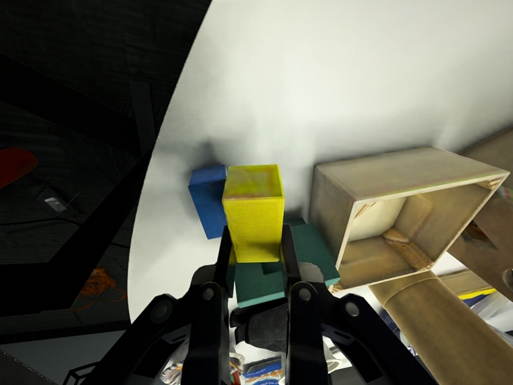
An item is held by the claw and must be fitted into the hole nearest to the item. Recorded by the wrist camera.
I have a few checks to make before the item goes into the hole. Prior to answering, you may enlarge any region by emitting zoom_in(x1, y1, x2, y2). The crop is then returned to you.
zoom_in(170, 140, 350, 320)
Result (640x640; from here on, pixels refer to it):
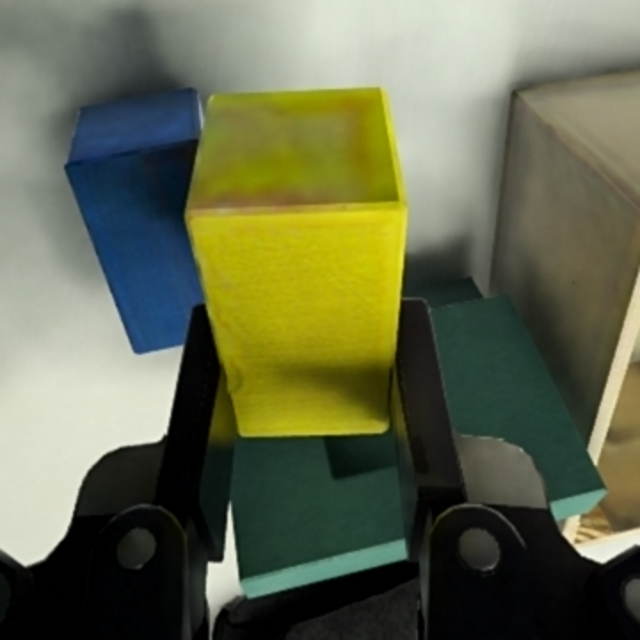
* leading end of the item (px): (312, 371)
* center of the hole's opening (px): (377, 407)
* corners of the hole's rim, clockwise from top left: (307, 367), (416, 343), (455, 451), (332, 480)
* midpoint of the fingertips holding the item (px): (311, 328)
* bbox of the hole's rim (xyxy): [307, 343, 455, 480]
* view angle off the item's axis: 32°
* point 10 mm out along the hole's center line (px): (378, 389)
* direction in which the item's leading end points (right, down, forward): [0.05, 0.74, 0.67]
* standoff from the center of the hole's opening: 35.5 mm
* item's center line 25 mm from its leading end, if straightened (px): (305, 306)
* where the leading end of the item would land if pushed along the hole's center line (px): (318, 437)
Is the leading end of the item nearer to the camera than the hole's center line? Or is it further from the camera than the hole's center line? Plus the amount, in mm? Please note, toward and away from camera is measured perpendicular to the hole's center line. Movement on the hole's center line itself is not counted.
7.9 mm nearer
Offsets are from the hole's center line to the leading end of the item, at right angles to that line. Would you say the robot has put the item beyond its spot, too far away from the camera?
No
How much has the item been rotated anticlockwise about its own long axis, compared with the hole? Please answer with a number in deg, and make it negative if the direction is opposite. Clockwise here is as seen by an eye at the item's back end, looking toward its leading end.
-11
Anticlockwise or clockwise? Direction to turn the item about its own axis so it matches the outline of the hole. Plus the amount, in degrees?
11° anticlockwise
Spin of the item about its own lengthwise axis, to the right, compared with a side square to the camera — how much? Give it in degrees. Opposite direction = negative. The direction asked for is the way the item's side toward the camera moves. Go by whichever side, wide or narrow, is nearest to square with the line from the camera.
-4
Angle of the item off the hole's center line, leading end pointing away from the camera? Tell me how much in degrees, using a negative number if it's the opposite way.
-6
